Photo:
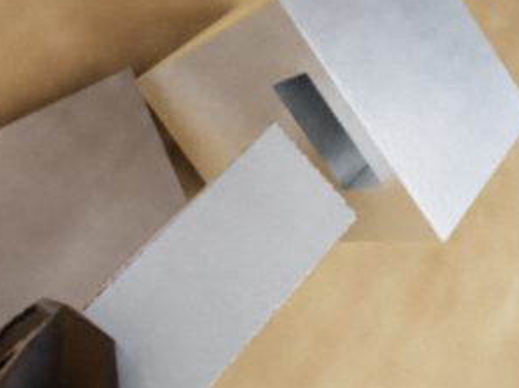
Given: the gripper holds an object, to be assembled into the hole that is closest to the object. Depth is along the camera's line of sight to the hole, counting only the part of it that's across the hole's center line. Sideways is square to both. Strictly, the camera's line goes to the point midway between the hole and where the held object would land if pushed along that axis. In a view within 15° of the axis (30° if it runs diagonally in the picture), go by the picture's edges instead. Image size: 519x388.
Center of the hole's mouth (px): (325, 134)
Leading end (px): (308, 170)
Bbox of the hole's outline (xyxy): [271, 72, 383, 190]
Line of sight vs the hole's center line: 55.5°
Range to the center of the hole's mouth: 10.6 cm
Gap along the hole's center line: 4.7 mm
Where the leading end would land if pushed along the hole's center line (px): (325, 153)
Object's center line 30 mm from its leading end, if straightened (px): (179, 305)

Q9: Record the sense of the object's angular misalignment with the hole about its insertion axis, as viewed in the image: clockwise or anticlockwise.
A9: anticlockwise

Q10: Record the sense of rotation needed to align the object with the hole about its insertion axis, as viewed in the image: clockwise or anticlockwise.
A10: clockwise

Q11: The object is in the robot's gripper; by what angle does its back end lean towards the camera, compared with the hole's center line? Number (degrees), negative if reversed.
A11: -9.2

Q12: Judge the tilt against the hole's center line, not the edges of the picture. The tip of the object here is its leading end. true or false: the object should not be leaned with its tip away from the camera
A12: false

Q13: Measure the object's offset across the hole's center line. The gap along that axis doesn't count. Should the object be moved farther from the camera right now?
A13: No

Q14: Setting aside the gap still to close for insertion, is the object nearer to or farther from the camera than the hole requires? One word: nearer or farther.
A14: farther
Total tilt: 9.2°
